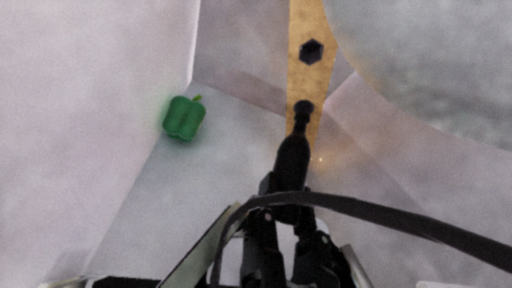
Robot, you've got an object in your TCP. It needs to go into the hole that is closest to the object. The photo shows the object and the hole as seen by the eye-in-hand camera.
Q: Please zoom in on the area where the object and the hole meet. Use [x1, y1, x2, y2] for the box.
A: [260, 80, 360, 180]
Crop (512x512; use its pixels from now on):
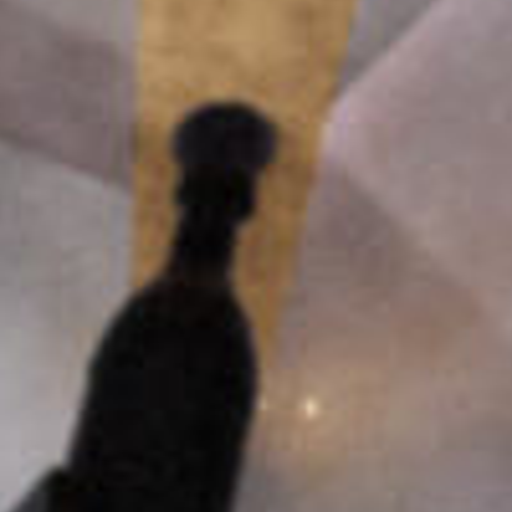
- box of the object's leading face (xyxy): [177, 155, 260, 205]

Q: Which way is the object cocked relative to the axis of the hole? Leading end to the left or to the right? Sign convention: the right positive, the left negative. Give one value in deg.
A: +6
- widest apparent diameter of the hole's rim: 95 px
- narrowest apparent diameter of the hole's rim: 74 px

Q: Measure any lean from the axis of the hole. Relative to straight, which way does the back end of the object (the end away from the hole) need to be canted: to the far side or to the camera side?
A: Camera side

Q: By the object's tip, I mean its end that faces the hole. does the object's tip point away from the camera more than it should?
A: no
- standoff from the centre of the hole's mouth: 13 mm
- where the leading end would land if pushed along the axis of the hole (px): (222, 142)
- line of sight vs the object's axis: 54°
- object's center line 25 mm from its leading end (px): (194, 283)
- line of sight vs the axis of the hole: 38°
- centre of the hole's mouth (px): (223, 144)
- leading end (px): (218, 181)
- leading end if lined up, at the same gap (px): (219, 183)
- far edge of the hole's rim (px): (219, 180)
